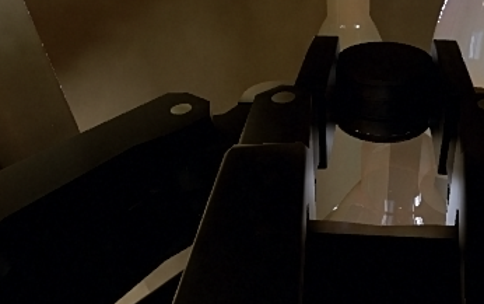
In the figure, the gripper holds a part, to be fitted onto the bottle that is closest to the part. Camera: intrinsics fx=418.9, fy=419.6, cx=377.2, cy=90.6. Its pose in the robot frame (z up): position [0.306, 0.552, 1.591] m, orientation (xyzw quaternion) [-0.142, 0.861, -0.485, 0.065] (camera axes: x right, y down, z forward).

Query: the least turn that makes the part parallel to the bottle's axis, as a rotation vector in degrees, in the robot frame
[-3, -1, 0]
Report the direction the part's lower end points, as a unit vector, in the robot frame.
[-0.02, 0.06, -1.00]
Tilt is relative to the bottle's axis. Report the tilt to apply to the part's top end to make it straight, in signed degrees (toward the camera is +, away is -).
+4°
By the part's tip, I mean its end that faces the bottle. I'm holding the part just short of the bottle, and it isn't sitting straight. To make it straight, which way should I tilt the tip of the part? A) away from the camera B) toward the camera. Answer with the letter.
A
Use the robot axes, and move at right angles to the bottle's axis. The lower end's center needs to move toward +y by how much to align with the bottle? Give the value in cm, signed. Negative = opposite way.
-0.32
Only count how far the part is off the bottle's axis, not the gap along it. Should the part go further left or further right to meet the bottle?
right
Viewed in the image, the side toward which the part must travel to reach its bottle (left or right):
Right
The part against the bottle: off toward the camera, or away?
toward the camera
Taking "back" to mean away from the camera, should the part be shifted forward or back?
back
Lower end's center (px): (382, 115)
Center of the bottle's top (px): (399, 148)
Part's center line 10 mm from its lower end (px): (384, 86)
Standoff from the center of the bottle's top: 1.38 cm
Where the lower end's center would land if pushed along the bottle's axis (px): (381, 150)
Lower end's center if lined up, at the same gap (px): (401, 113)
